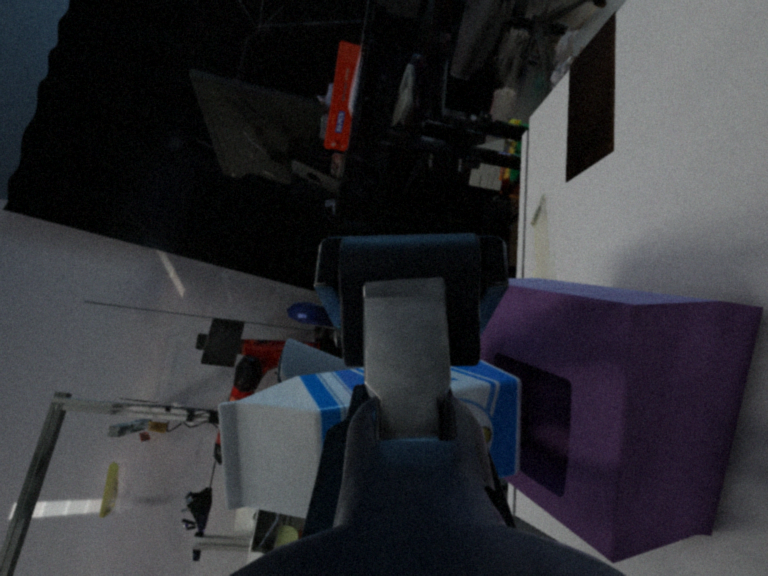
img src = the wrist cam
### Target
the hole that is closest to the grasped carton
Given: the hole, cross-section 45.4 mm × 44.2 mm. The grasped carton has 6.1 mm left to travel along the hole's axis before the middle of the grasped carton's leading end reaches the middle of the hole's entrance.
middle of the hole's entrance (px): [525, 419]
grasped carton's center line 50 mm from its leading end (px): [380, 429]
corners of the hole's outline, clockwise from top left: [493, 351], [573, 381], [565, 502], [488, 448]
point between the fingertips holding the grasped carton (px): [409, 429]
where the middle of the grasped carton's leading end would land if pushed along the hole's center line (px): [506, 407]

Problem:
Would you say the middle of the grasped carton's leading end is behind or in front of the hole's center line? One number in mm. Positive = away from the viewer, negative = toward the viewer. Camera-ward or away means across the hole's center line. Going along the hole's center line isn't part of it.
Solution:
10.9

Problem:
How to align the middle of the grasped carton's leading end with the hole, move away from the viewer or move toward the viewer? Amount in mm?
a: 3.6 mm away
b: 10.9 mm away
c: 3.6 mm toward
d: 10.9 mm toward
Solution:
d

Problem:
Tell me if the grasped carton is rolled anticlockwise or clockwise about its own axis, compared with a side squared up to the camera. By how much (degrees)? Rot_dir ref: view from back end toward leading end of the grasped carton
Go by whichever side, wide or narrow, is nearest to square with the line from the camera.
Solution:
clockwise, 26.0 deg

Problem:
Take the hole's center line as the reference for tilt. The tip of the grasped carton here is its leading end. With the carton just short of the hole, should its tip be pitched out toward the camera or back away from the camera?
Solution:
Back away from the camera

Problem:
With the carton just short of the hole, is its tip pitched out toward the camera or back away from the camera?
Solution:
Out toward the camera

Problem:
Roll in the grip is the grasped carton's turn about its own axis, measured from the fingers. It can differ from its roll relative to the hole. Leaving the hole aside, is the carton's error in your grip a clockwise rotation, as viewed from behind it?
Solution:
Yes

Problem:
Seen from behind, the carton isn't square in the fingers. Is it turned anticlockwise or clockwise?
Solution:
clockwise
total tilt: 4.3 deg
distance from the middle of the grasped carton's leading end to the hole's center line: 12.4 mm
